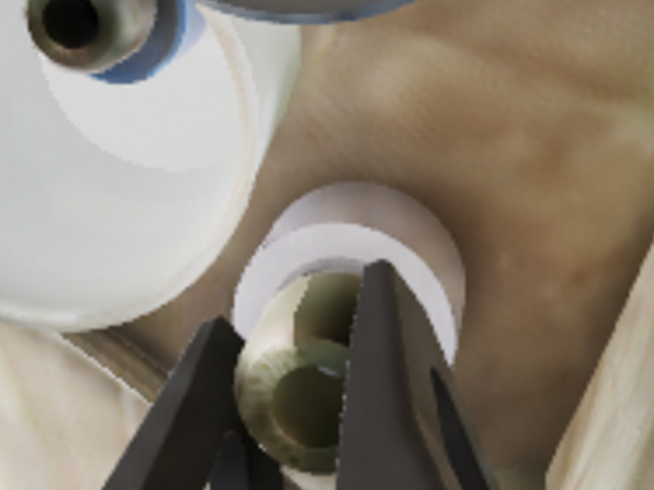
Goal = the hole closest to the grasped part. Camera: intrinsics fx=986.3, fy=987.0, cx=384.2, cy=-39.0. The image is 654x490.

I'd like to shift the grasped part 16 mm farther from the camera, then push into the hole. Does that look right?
Yes. It's already straight, so go ahead.
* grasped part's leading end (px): (339, 339)
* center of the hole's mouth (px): (342, 330)
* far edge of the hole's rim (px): (320, 388)
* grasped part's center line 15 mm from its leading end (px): (318, 398)
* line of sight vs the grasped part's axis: 32°
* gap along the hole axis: 29 mm
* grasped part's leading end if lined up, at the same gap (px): (305, 426)
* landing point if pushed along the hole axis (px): (372, 255)
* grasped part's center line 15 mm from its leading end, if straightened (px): (317, 397)
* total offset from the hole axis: 16 mm
